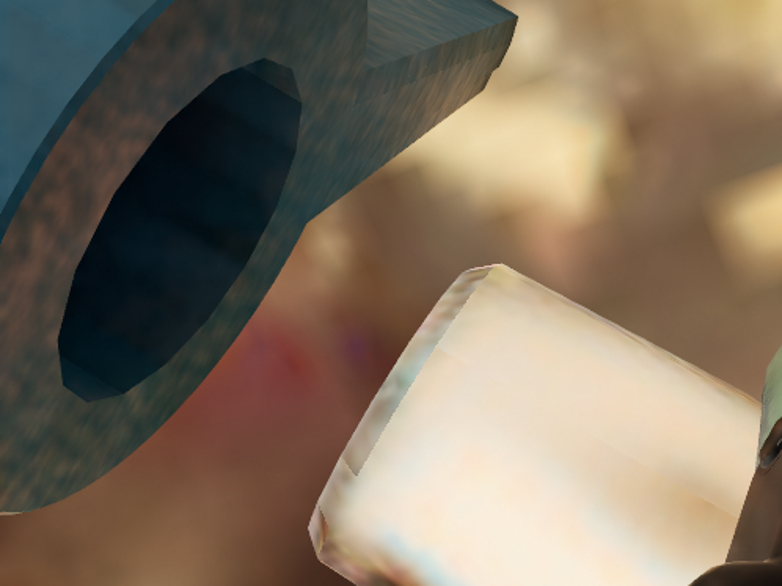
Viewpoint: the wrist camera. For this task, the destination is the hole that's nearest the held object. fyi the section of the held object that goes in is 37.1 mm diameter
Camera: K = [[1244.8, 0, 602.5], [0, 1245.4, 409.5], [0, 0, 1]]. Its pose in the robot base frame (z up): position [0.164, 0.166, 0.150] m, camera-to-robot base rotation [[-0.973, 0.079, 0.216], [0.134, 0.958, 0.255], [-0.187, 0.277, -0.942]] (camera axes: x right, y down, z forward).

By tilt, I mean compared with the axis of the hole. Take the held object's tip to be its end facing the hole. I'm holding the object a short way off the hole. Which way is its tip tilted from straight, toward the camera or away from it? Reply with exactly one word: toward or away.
toward

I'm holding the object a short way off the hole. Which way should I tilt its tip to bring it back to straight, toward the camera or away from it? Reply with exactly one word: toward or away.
away
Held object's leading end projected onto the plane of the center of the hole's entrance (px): (168, 266)

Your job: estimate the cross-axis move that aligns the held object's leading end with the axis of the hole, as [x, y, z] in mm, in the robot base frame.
[-1.9, -2.6, -1.9]
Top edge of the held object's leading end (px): (478, 258)
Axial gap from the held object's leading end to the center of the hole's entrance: 25.6 mm
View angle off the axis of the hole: 69°

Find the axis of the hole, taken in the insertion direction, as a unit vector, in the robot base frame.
[0.80, -0.60, 0.00]

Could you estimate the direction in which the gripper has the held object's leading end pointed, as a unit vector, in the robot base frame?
[0.78, -0.62, 0.07]
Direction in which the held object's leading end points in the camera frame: [-0.86, -0.51, -0.05]
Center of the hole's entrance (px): (190, 235)

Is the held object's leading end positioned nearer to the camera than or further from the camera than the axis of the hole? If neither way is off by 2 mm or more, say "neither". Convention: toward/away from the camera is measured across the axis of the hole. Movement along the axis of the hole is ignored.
neither
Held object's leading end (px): (391, 399)
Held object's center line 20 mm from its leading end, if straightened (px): (567, 505)
